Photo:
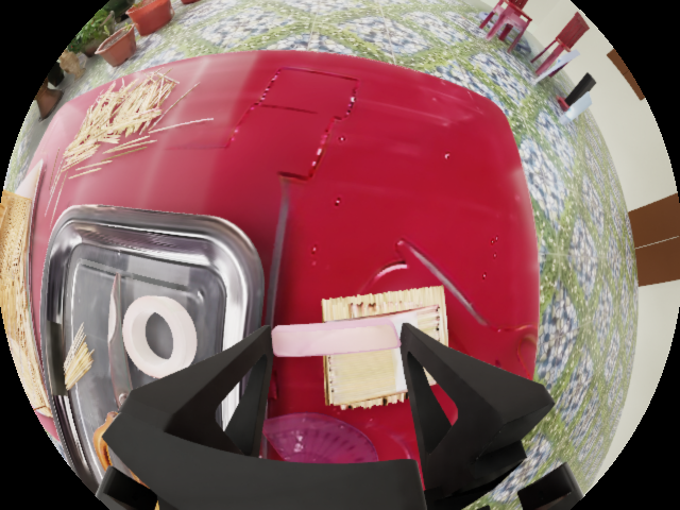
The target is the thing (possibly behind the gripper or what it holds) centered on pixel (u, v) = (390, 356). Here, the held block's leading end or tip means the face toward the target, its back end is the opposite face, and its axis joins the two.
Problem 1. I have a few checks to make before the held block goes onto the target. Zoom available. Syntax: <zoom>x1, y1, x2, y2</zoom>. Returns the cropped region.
<zoom>120, 90, 540, 510</zoom>
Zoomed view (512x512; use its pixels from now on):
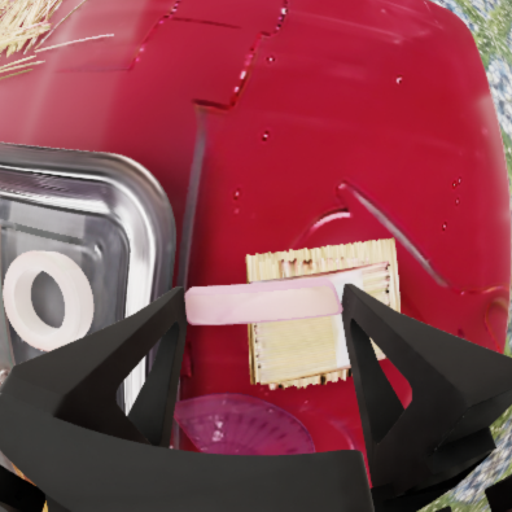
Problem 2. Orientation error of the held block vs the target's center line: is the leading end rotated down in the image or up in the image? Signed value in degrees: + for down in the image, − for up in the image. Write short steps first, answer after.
Leading end at (263,299)
10 mm back along its center line: (262,307)
If it were straight, that would be at (266,303)
The difference has a component of 4.2 px down in the image
At about 2.49 px/mm, that's 4.2 / 2.49 = 1.7 mm
Its back end leans asin(1.7 / 10) = 10° that way, so its leading end points up in the image
So: -10
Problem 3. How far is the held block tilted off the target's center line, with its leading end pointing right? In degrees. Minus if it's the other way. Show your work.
Leading end at (263,299)
10 mm back along its center line: (262,307)
If it were straight, that would be at (266,303)
The difference has a component of 4.0 px left
At about 2.56 px/mm, that's 4.0 / 2.56 = 1.6 mm
Its back end leans asin(1.6 / 10) = 9° that way, so its leading end points right
So: 9
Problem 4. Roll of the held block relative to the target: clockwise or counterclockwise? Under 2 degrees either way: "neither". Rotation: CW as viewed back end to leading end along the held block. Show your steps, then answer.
Across its leading end, its midline runs from (189,302) to (338,291)
Matched to the target, that would run from (189,301) to (338,292)
So it's rolled about 1° counterclockwise
So: neither
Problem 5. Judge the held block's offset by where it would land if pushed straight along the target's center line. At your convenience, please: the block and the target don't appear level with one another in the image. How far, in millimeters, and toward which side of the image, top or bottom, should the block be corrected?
Toward the bottom, 15.2 mm
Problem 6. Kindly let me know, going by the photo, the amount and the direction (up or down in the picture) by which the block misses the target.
Up, 15.2 mm
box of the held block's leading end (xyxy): [189, 276, 338, 318]
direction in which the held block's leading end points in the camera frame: [0.01, 0.01, 1.00]
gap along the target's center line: 7.9 mm
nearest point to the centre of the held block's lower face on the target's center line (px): (335,328)
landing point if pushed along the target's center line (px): (260,296)
